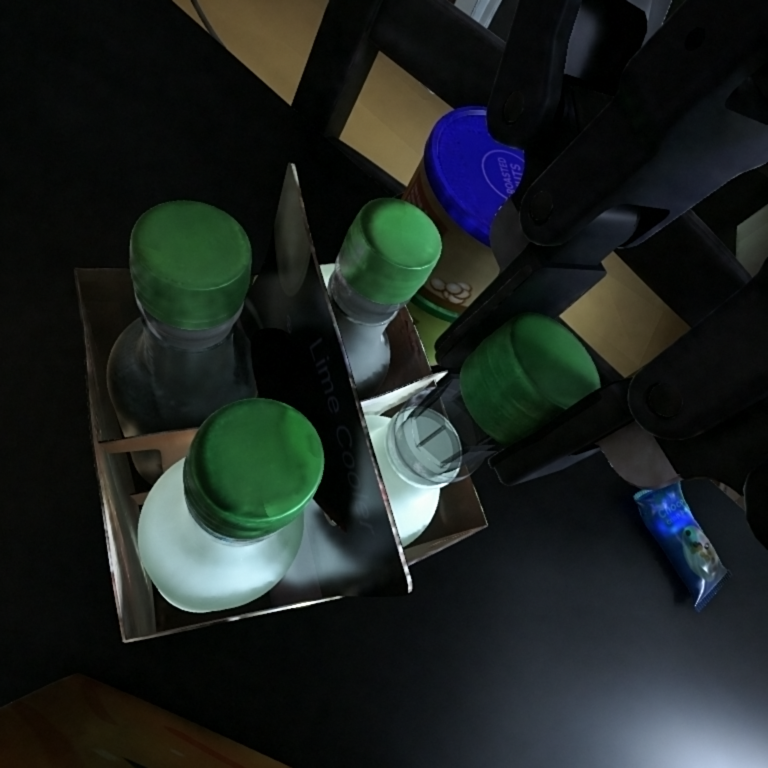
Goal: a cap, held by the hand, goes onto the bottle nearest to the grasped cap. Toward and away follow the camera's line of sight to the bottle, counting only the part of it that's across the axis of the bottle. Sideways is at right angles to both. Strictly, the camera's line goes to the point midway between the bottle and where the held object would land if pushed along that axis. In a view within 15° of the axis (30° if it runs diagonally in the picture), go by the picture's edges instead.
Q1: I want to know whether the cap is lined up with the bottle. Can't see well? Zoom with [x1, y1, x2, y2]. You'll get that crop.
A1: [360, 290, 580, 510]
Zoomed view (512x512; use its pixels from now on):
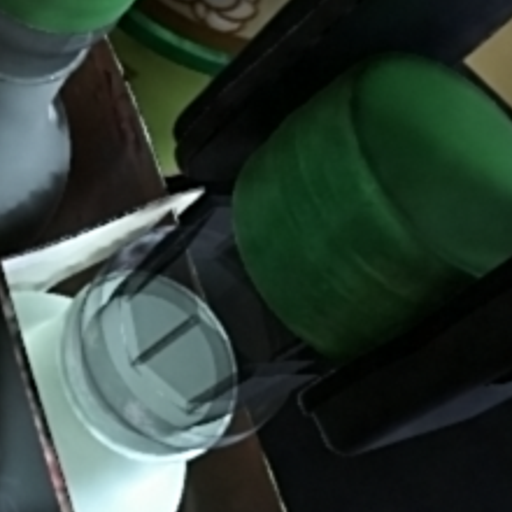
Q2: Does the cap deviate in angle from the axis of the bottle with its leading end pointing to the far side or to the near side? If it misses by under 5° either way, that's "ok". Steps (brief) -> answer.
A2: If it were straight, the cap would be seen about 43° from end-on
It's seen about 51° from end-on
Its back end leans 51 - 43 = 8° to the far side, so its leading end points to the near side
=> near side
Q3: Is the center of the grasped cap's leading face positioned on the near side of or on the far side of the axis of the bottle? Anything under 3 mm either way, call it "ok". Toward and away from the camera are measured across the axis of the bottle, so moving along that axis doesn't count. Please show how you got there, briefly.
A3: Leading end at (332, 256), bottle at (264, 282)
Gap along the axis ≈ 6.4 mm
Pushed straight on, it lands at (297, 280)
Its miss has a component of 28.2 px to the far side
Scale that way ≈ 7.51 px/mm
Offset = 28.2 / 7.51 = 3.8 mm
=> far side
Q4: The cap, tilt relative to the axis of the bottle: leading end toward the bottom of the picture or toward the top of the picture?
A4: down
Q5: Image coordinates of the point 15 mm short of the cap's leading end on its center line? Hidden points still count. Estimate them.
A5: (438, 174)
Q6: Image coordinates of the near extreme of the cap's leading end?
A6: (259, 306)
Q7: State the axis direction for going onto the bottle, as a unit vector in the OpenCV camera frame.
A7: [-0.37, 0.42, 0.83]
